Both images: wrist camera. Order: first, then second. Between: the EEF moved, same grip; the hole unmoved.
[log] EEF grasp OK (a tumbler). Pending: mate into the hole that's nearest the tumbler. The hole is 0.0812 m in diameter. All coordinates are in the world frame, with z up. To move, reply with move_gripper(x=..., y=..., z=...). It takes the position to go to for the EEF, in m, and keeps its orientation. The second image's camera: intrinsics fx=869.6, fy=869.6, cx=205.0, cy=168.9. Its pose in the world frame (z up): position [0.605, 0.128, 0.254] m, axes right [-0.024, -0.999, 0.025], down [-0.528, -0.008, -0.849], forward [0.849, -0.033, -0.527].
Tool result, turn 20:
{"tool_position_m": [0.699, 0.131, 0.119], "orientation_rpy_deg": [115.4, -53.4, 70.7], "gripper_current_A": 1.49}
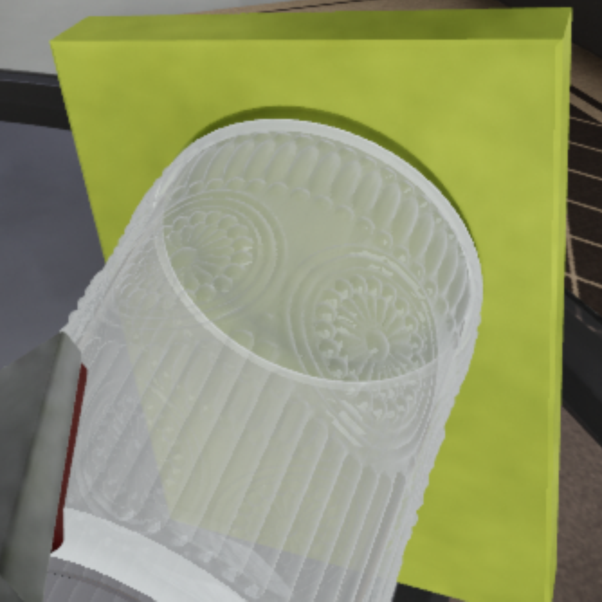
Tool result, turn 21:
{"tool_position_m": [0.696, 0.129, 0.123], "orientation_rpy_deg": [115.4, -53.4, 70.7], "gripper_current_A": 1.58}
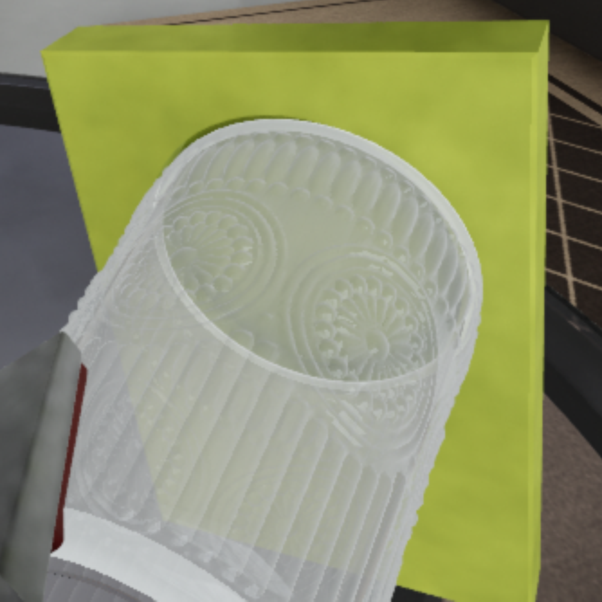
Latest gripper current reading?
1.58 A

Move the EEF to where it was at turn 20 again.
move_gripper(x=0.699, y=0.131, z=0.119)
